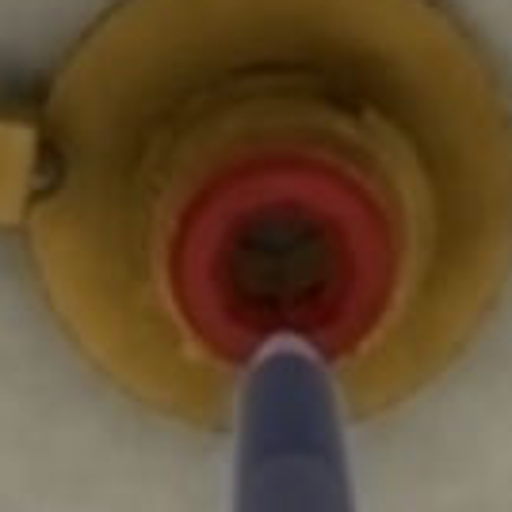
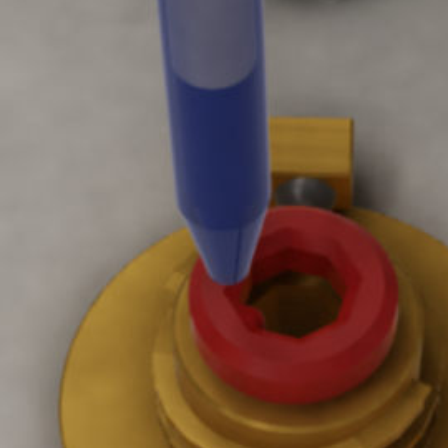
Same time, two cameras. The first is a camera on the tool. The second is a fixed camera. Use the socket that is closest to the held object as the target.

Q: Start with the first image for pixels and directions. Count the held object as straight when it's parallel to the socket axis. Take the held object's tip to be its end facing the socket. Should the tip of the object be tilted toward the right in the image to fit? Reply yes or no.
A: no
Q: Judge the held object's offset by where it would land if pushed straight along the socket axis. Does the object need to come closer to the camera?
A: Yes.
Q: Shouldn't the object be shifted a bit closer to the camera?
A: Yes
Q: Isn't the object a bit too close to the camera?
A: No
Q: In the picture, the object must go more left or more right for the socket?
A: More right
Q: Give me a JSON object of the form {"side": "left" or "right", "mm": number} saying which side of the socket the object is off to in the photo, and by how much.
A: {"side": "left", "mm": 1}
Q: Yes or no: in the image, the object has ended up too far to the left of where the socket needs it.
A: Yes
